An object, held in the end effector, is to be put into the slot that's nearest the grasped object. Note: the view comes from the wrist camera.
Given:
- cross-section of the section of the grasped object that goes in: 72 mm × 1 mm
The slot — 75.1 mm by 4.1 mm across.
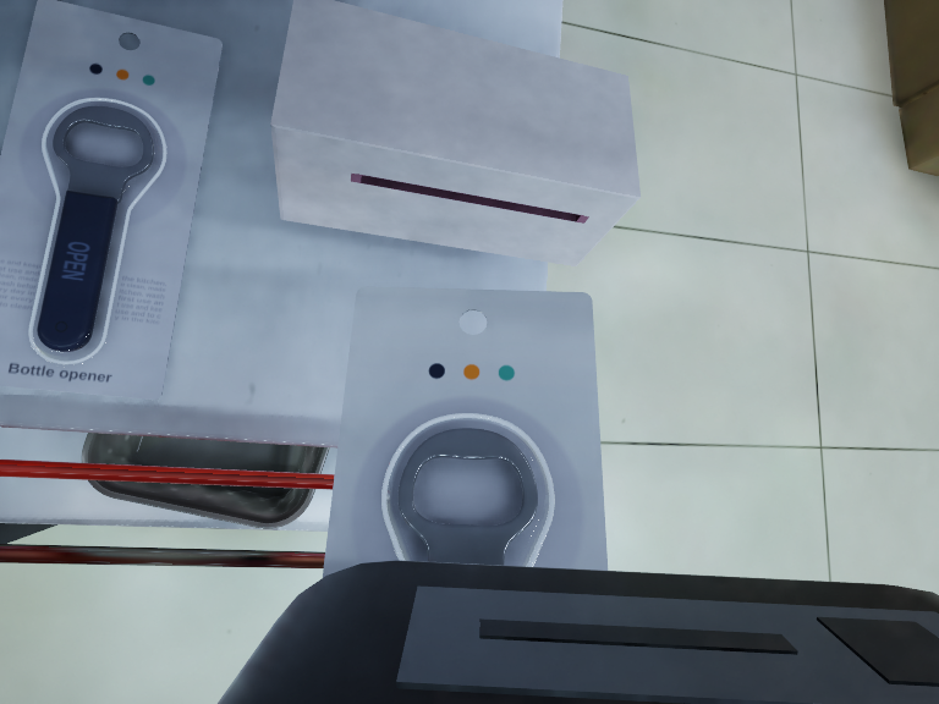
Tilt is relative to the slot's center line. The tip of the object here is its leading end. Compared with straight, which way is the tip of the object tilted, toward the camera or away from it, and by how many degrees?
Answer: Away from the camera, 2°
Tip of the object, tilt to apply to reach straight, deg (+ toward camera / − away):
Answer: 2°
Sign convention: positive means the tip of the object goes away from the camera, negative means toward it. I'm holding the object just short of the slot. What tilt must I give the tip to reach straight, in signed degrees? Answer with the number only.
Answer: -2
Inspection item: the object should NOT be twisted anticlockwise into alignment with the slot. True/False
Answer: True
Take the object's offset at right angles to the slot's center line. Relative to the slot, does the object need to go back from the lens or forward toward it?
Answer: Back from the lens, 3 mm.
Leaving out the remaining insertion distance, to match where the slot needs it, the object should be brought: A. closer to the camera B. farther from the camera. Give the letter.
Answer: B
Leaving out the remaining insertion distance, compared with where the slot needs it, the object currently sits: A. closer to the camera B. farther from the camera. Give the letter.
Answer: A
